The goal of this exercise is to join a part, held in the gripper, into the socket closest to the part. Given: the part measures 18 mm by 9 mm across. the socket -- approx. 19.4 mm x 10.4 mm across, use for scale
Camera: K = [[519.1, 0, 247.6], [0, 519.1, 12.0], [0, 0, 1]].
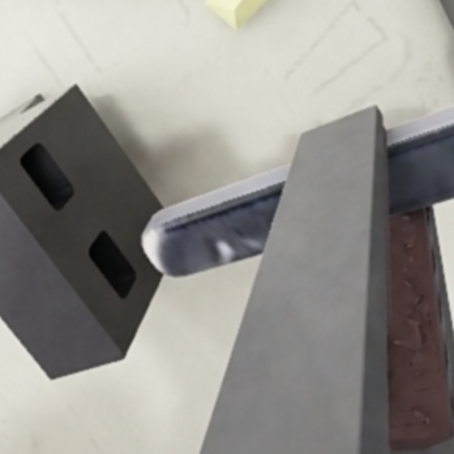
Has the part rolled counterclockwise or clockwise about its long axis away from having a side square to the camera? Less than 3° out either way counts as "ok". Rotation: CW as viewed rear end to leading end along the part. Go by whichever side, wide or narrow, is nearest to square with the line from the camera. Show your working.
Across its leading end, its midline runs from (141, 232) to (164, 265)
Square to the camera, that would run from (148, 226) to (158, 272)
So it's rolled about 33° counterclockwise
So: Counterclockwise
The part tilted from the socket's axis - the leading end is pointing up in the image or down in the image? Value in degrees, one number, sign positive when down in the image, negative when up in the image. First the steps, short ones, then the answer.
Leading end at (153, 249)
50 mm back along its center line: (307, 199)
If it were straight, that would be at (305, 192)
The difference has a component of 7.3 px down in the image
At about 4.27 px/mm, that's 7.3 / 4.27 = 1.7 mm
Its rear end leans asin(1.7 / 50) = 2° that way, so its leading end points up in the image
So: -2
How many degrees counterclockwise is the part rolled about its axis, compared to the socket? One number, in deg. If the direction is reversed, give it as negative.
-1
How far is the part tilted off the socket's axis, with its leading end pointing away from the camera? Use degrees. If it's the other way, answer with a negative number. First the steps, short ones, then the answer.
If it were straight, the part would be seen about 51° from end-on
It's seen about 51° from end-on
Its rear end leans 51 - 51 = 0°
So: 0
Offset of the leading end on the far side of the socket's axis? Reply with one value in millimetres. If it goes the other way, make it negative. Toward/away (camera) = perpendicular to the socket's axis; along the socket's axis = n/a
-3.2
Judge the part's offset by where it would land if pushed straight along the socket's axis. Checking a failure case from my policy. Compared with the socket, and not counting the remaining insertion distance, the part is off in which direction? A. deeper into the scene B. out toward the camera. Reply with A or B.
B
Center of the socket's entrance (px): (113, 264)
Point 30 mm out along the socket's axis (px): (191, 234)
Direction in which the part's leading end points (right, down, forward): [-0.83, 0.41, 0.37]
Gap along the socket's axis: 18.4 mm
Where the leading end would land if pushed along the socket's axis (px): (105, 266)
